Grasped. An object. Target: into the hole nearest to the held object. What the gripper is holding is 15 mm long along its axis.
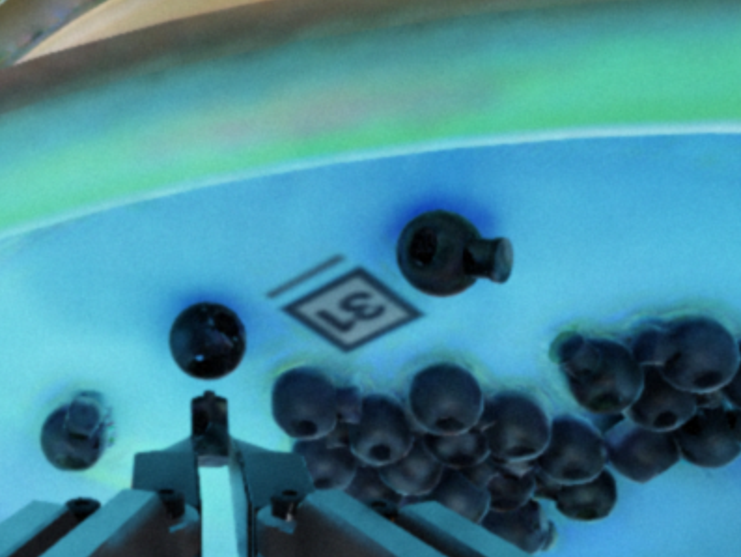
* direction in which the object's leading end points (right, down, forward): [0.00, -0.84, 0.54]
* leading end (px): (208, 392)
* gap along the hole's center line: 7.7 mm
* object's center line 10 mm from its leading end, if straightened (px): (209, 432)
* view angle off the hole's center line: 56.7°
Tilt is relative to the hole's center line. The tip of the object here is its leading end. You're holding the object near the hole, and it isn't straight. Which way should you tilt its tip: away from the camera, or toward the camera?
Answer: away
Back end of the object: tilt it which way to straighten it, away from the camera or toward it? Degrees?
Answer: Toward the camera, 11.9°
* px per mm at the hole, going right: 4.4
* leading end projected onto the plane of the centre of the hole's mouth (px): (208, 362)
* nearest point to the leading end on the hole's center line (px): (208, 396)
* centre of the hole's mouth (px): (207, 366)
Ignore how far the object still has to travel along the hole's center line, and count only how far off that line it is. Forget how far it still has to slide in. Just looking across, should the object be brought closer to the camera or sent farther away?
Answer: farther away
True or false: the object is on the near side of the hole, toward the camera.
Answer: True
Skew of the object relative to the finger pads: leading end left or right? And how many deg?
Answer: 0.0°
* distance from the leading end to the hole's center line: 1.6 mm
